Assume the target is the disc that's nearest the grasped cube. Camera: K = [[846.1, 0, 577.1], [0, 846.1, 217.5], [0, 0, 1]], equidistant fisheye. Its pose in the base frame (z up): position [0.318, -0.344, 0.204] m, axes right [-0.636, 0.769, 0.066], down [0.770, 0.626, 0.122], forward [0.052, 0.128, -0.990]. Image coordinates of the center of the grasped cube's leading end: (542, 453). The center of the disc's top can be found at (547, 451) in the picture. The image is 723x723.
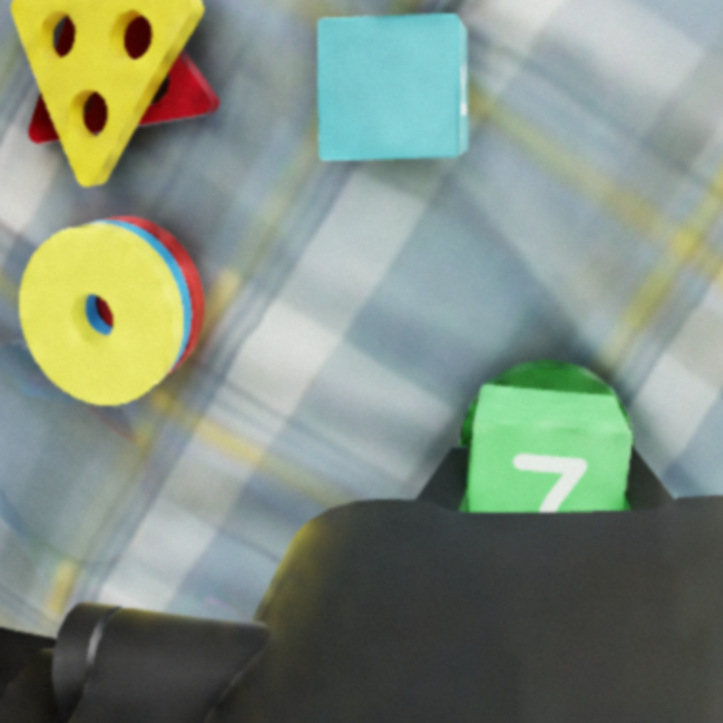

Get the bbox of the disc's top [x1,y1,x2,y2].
[459, 368, 634, 528]
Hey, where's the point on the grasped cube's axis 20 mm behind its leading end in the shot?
(545, 484)
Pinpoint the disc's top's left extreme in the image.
(459, 457)
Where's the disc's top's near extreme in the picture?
(541, 368)
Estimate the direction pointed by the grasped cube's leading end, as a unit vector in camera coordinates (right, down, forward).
[-0.06, -0.04, 1.00]
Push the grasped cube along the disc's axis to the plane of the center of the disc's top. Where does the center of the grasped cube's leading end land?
(540, 422)
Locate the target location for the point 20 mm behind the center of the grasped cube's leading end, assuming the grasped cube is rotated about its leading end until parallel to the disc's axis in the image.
(545, 491)
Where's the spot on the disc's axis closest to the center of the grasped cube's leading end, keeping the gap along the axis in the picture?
(550, 485)
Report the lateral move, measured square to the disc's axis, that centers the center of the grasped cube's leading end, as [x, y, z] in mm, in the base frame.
[5.2, 6.4, 0.0]
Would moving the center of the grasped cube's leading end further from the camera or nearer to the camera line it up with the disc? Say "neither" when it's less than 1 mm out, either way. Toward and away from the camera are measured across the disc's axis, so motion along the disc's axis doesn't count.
Further
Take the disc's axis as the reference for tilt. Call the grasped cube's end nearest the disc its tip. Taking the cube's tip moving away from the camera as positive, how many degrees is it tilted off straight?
5°
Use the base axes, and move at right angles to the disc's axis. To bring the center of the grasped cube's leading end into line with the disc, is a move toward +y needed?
Yes
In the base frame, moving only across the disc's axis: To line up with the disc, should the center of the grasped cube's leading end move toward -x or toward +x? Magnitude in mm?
5.2 mm +x
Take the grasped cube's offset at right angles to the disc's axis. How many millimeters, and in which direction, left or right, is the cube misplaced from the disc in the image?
1.2 mm, left
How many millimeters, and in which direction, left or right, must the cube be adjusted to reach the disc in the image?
1.2 mm, right
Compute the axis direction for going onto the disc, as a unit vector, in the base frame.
[0.00, 0.00, -1.00]
